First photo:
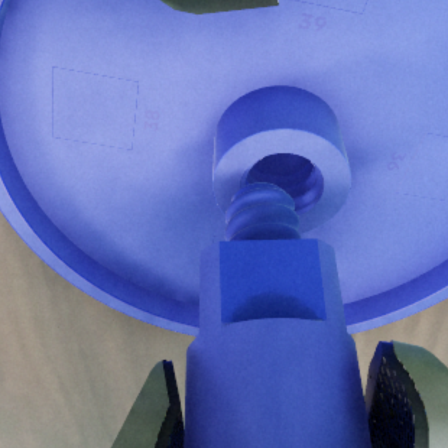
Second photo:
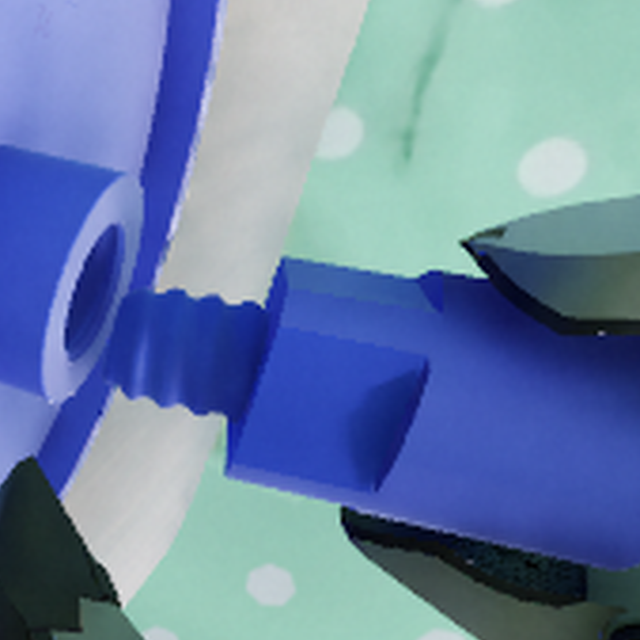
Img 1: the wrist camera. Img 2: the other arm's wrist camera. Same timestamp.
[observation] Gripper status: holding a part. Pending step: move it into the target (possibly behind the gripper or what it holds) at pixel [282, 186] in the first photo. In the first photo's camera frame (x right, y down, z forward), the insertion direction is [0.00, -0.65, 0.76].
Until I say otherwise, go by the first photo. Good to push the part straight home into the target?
Not yet. Swing the part's back end 14° toward the camera, pivoting on its leading end. Shift the part 7 mm right. Then push it straight in.
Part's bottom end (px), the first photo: (260, 198)
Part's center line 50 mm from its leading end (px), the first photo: (270, 356)
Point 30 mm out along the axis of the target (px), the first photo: (288, 255)
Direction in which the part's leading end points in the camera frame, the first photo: [-0.03, -0.81, 0.58]
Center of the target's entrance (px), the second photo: (94, 293)
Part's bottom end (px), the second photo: (111, 336)
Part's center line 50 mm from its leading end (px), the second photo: (392, 393)
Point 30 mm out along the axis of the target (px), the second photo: (252, 339)
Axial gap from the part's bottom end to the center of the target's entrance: 5 mm
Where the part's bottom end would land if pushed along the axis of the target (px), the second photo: (85, 328)
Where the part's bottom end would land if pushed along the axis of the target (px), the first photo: (259, 187)
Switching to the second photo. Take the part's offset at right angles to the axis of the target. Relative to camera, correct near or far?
Near
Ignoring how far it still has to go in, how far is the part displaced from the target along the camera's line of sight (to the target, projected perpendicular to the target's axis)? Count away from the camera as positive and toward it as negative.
+2 mm
